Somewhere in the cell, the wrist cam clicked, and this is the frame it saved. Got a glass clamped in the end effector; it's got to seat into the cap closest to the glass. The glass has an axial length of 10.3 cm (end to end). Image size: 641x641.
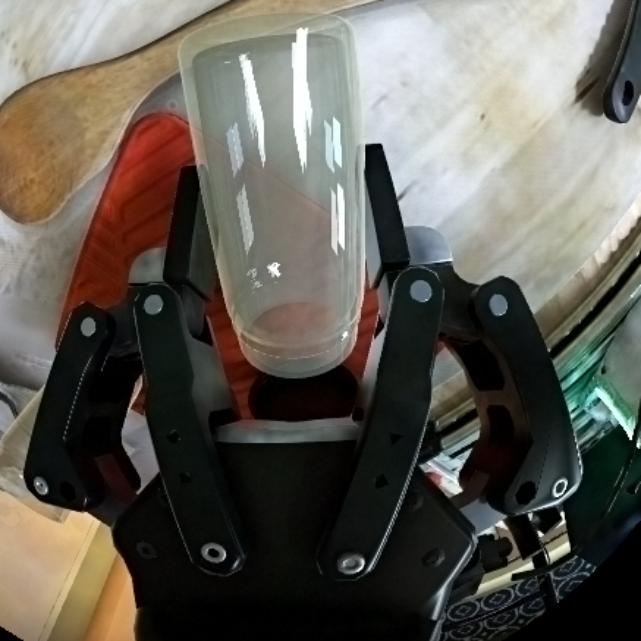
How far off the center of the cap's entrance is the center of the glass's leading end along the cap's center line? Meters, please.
0.037 m

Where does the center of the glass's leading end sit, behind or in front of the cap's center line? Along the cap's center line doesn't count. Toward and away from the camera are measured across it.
in front

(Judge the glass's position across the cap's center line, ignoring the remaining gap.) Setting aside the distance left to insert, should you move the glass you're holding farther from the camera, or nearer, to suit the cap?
Farther

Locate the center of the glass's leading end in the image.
(297, 333)

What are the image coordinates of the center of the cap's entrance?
(303, 392)

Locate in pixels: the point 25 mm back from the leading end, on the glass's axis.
(293, 279)

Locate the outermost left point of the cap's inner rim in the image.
(250, 397)

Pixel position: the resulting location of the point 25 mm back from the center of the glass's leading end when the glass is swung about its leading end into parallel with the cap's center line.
(291, 275)

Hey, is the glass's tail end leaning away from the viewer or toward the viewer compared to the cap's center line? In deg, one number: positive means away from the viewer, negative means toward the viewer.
-7

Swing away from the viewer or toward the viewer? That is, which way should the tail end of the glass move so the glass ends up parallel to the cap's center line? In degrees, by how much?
7 deg away

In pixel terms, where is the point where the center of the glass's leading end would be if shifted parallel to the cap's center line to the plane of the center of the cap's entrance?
(305, 397)
